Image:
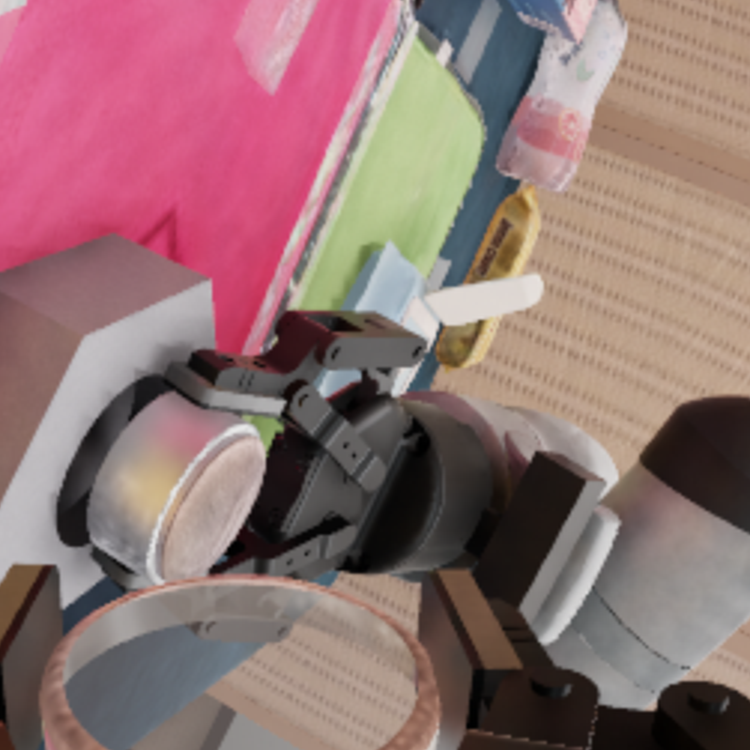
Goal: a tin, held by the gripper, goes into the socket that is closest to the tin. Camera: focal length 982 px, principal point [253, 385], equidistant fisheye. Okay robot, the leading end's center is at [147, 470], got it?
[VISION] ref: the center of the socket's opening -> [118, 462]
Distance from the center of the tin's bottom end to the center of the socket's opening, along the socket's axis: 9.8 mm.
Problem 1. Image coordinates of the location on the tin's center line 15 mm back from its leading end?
[183, 492]
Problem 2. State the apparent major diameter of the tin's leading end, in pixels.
181 px
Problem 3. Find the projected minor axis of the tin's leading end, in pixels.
81 px
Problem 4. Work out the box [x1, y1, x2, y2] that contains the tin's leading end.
[85, 388, 203, 548]
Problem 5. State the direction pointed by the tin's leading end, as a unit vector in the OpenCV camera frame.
[-0.81, -0.43, 0.39]
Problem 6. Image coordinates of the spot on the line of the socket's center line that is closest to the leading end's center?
[142, 476]
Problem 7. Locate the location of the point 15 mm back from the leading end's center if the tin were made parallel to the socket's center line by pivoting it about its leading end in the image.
[185, 492]
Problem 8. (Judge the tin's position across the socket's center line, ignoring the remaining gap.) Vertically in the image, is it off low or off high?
High
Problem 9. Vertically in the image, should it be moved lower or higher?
Lower
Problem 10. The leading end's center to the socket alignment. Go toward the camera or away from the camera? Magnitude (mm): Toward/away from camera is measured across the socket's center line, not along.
Unclear from this view: probably between 3.0 mm toward and 8.0 mm away. I'd look again from closer, or from another side.
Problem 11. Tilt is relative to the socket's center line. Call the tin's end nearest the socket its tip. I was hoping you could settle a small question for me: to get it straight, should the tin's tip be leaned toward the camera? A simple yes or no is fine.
Yes
